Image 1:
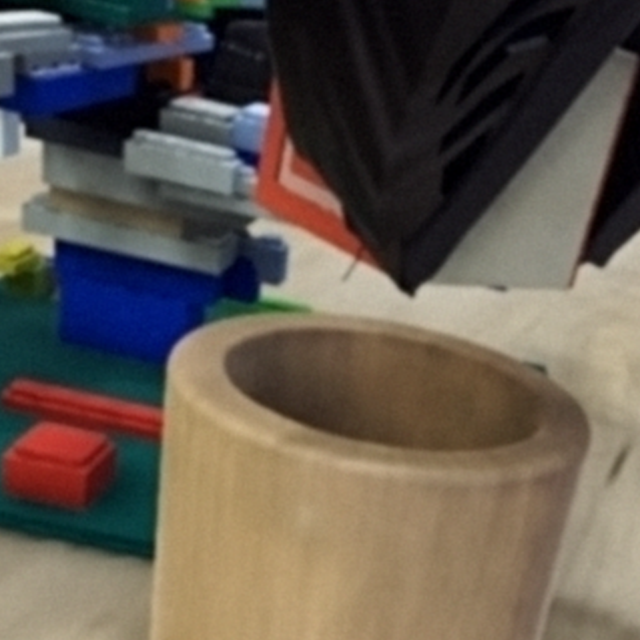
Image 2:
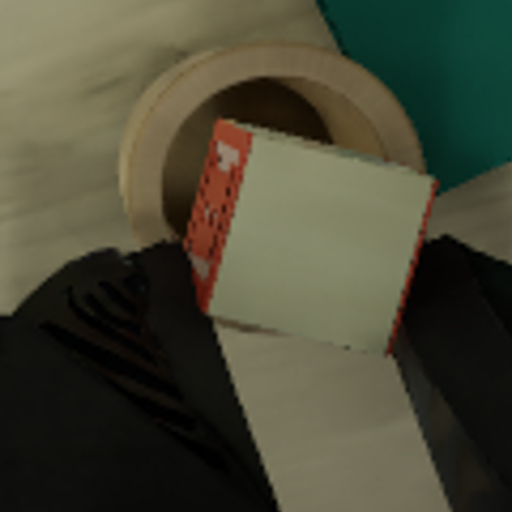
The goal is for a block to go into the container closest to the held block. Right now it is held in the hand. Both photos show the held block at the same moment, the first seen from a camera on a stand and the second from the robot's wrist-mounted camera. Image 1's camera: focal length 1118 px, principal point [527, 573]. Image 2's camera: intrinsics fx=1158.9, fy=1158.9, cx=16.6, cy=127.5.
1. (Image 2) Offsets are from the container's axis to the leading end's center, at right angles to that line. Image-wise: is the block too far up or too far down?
Too far down

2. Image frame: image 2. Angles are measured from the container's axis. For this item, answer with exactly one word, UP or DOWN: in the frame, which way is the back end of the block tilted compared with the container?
DOWN

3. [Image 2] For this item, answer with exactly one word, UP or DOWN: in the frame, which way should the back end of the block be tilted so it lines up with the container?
UP

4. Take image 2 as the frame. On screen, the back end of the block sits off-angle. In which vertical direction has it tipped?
Down

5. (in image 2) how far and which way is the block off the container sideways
3 mm left

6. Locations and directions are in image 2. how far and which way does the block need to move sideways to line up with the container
3 mm right

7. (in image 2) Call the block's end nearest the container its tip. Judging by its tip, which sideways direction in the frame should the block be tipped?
Right
